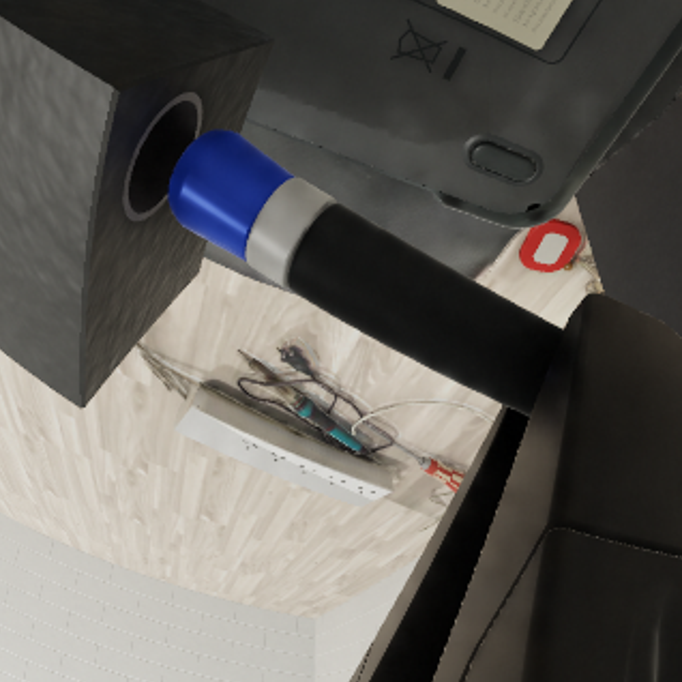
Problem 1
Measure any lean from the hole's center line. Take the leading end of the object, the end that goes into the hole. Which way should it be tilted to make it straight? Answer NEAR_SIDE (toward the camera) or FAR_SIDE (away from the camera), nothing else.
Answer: NEAR_SIDE
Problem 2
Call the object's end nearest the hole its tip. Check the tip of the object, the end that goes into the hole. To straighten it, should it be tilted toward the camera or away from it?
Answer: Toward the camera
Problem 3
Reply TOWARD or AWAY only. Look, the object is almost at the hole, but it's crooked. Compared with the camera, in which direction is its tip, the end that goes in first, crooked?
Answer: AWAY
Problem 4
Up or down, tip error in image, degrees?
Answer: Up 4°
